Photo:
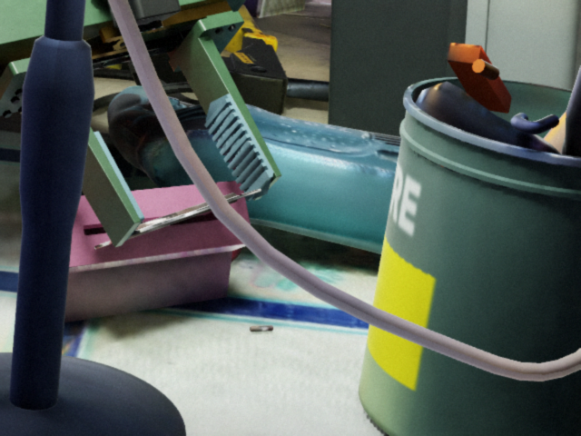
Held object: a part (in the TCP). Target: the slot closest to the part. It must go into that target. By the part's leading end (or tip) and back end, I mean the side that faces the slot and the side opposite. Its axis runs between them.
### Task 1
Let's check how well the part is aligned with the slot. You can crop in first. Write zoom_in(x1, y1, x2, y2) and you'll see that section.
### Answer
zoom_in(30, 100, 290, 360)
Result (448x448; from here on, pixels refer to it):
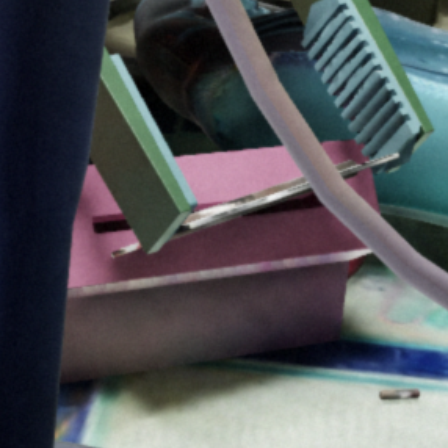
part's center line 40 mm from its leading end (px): (292, 190)
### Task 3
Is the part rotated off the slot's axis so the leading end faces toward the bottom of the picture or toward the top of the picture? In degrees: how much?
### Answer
up, 1°
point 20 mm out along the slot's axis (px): (248, 196)
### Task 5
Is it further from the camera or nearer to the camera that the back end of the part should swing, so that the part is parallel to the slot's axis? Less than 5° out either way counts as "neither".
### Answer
neither
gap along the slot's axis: 0.09 cm
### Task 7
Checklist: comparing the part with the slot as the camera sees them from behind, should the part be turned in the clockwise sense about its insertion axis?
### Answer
Yes
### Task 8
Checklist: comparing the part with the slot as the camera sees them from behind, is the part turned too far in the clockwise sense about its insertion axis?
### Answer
No
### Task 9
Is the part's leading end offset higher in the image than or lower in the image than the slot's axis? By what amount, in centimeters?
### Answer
lower, 0.27 cm
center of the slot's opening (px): (213, 211)
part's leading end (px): (218, 219)
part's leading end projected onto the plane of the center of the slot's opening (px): (216, 220)
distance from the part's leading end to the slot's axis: 0.27 cm
